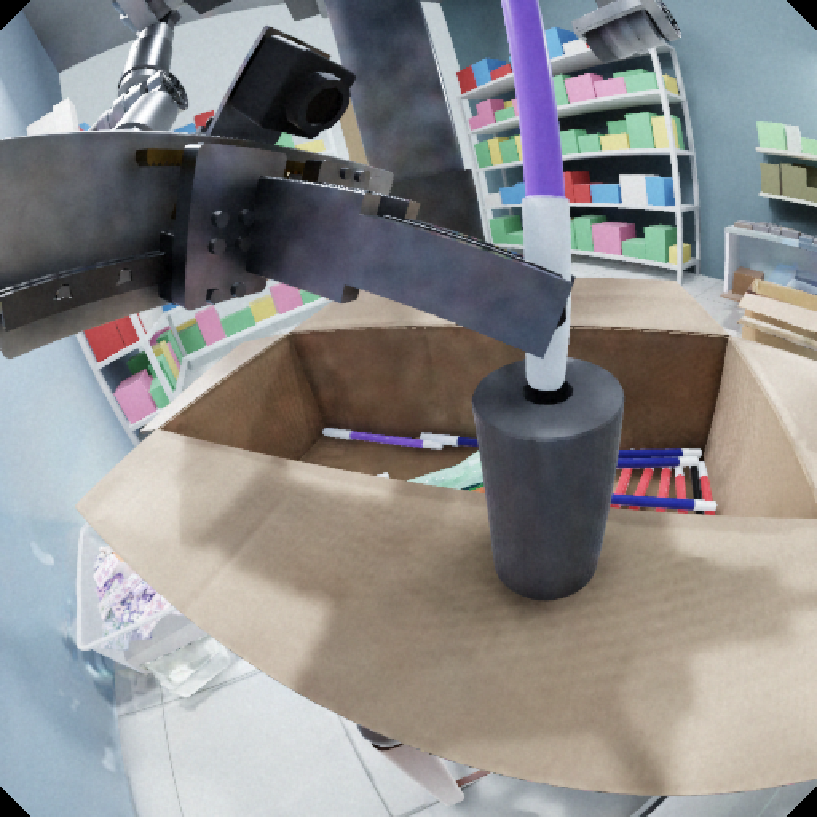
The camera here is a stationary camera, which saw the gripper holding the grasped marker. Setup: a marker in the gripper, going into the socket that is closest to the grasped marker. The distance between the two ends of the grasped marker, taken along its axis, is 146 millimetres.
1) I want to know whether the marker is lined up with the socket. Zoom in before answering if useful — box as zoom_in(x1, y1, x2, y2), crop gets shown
zoom_in(460, 300, 620, 460)
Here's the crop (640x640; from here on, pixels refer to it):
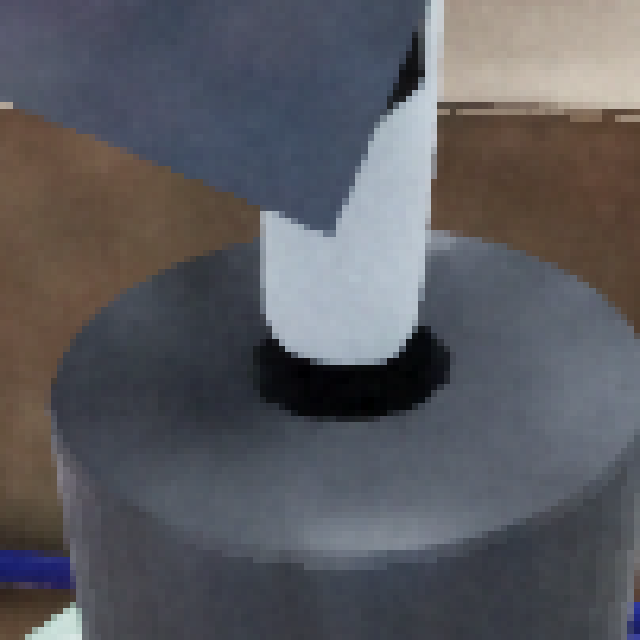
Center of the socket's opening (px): [349, 363]
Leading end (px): [339, 341]
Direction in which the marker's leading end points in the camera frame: [0.07, 0.92, 0.39]
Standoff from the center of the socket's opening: 1.1 mm
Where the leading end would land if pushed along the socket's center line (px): [340, 358]
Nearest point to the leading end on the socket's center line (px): [348, 346]
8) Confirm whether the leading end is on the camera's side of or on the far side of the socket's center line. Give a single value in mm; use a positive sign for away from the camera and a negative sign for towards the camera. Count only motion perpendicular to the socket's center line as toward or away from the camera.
+0.6
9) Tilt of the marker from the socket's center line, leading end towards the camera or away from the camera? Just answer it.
Towards
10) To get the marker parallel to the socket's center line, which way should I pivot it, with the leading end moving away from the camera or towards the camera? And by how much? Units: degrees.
Away, 10.3°
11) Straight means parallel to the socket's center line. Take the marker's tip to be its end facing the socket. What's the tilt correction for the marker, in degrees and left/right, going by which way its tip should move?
6.0° right
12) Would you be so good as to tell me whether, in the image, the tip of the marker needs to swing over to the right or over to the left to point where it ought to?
It needs to swing 6.0° over to the right.
